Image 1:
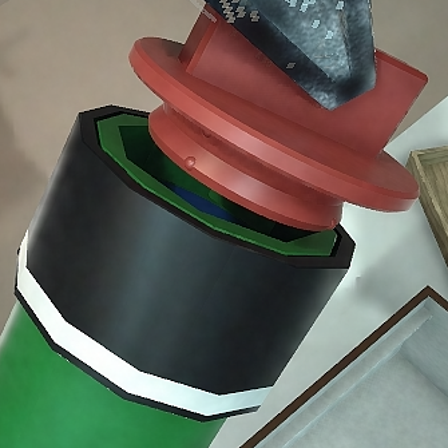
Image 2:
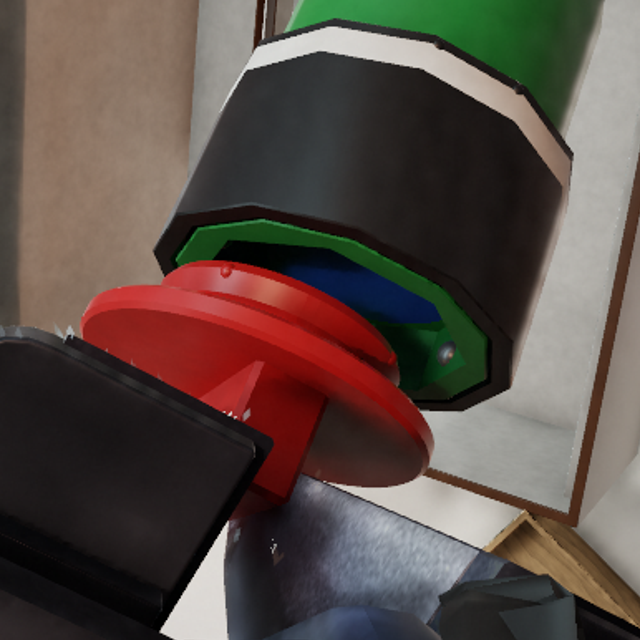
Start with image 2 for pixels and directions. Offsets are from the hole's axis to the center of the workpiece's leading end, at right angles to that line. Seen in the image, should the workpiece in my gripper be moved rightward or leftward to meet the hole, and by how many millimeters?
Rightward, 6.3 mm
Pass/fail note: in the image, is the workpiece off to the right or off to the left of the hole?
Off to the left
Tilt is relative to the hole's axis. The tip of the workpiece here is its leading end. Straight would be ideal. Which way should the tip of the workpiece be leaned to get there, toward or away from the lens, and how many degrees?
Away from the lens, 2°
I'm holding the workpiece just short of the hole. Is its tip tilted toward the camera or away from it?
Toward the camera.
